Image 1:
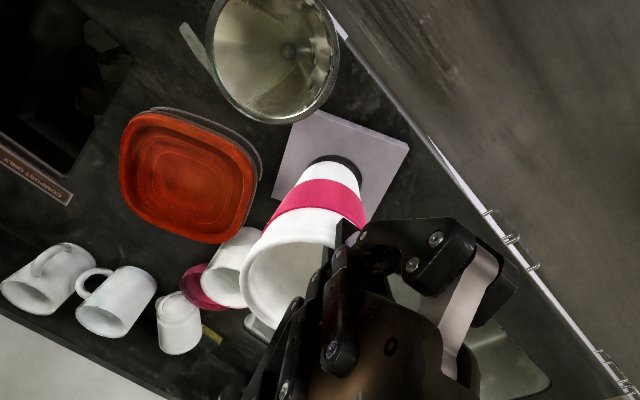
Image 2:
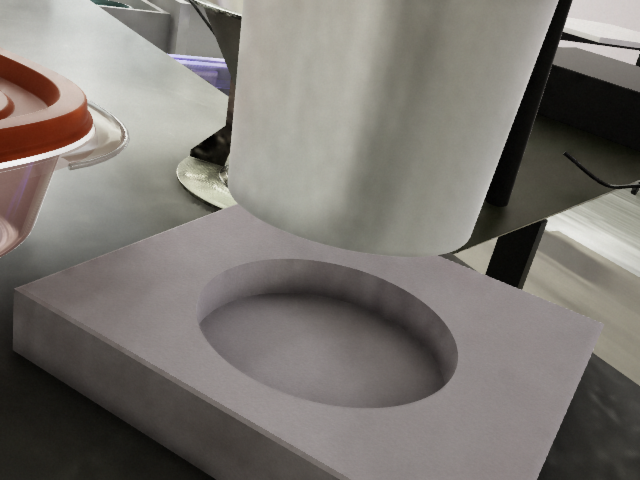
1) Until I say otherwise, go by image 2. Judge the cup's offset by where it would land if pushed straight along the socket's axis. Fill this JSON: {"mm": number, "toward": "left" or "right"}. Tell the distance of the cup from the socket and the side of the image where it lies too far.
{"mm": 2, "toward": "left"}
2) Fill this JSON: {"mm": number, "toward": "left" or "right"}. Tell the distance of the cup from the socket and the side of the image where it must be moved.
{"mm": 2, "toward": "right"}
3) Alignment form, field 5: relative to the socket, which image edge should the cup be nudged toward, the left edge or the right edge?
Right edge
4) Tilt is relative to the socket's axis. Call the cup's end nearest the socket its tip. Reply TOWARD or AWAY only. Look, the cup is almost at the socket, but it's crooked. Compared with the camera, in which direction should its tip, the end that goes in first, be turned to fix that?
AWAY
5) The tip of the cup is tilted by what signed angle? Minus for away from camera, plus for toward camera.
+3.9°
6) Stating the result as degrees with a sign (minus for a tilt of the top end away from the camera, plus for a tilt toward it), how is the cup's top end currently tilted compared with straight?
-3.9°
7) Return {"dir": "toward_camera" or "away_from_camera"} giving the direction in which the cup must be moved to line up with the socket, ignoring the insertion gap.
{"dir": "toward_camera"}
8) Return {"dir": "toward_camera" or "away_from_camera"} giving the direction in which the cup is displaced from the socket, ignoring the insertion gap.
{"dir": "away_from_camera"}
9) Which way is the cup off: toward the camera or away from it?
Away from the camera, 9 mm.
